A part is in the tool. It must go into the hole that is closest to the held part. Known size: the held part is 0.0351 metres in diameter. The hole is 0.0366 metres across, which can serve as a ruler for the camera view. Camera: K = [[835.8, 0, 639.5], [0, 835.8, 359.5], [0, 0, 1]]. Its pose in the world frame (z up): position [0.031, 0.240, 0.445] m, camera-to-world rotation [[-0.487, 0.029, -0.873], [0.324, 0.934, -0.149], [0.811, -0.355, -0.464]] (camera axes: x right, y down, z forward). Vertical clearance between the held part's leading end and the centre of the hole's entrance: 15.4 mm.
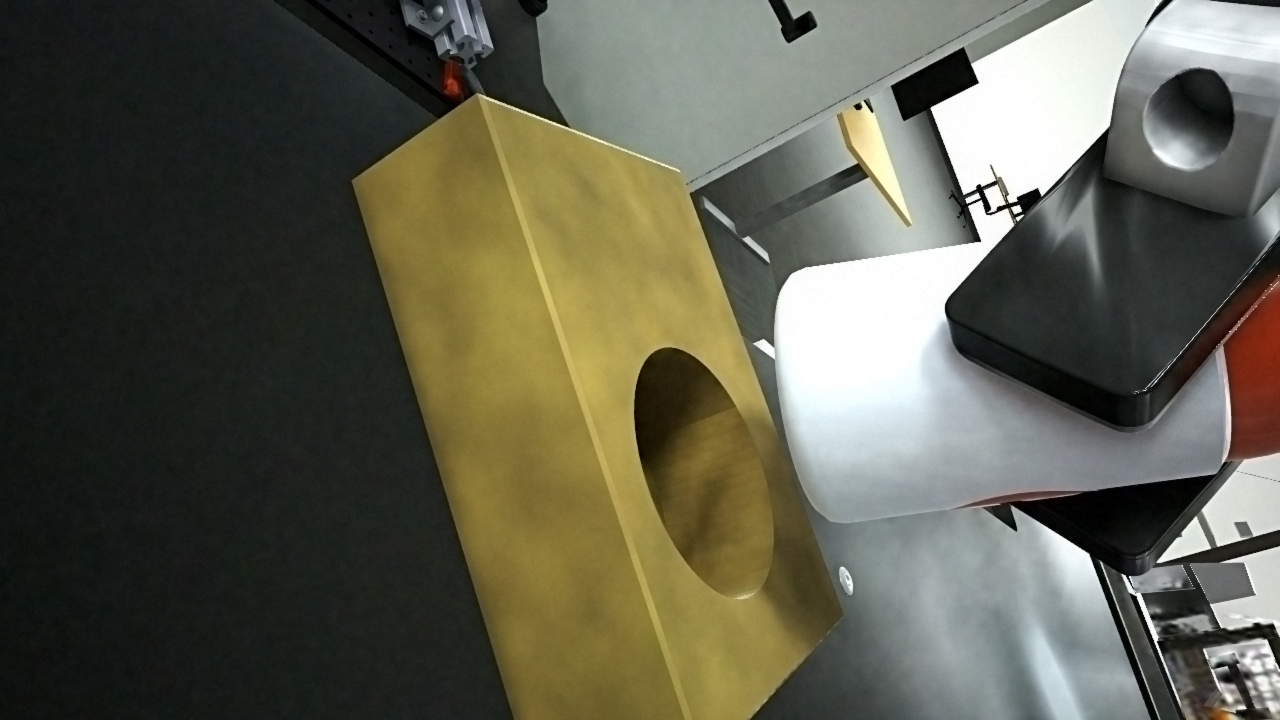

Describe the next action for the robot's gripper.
Tilt the part's back end 11.9° up in the image and 4.4° toward the camera, pivoting on its leading end. Move the part 4.7 mm down in the image and 5.2 mm toward the camera. Then slide it straight in.
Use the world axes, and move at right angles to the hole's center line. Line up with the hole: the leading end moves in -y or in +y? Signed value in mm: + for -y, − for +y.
-4.9
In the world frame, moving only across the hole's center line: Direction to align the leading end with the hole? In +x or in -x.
+x
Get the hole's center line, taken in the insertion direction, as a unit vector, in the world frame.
[0.00, 0.00, -1.00]
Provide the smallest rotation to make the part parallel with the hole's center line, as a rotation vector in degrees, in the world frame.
[12, 5, 0]
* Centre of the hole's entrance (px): (710, 467)
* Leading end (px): (807, 396)
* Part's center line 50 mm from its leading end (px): (1236, 335)
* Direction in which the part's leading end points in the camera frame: [-0.90, 0.16, 0.41]
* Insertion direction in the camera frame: [-0.81, 0.36, 0.46]
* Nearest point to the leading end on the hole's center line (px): (808, 433)
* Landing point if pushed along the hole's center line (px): (713, 431)
